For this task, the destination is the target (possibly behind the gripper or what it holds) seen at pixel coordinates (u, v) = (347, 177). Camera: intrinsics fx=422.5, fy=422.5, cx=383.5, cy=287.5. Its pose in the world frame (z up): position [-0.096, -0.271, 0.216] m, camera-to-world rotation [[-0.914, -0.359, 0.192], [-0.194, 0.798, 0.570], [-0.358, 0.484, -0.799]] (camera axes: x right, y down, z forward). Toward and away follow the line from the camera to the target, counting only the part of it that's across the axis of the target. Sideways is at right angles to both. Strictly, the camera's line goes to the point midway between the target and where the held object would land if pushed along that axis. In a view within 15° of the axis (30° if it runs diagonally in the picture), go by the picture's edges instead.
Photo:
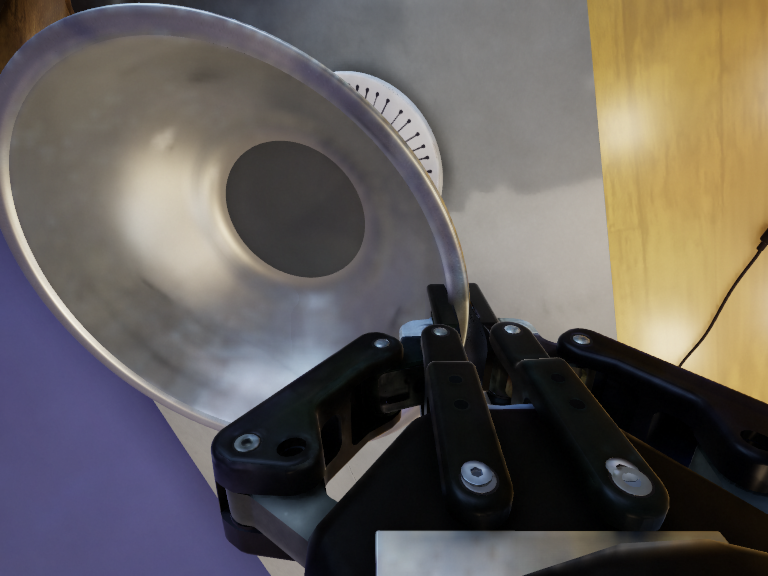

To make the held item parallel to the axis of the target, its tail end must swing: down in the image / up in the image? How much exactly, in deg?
8° up
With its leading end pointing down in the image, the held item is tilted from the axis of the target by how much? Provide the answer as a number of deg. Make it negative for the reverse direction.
-8
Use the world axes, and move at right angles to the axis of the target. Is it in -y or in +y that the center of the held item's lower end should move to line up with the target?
-y
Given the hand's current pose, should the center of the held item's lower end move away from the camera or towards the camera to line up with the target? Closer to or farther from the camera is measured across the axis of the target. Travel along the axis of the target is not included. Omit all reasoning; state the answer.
Towards
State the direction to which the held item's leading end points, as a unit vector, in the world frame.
[0.16, -0.04, -0.99]
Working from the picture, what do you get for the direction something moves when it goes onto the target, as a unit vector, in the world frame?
[0.00, 0.00, -1.00]
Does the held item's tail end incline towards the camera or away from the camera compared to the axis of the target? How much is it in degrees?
4° towards
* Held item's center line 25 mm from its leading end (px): [275, 236]
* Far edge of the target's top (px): [286, 218]
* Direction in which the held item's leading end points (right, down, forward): [0.22, -0.57, 0.79]
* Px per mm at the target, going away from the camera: 1.6
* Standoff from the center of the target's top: 21.5 mm
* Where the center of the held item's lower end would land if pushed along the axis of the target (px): [314, 202]
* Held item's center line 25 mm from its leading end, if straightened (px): [268, 232]
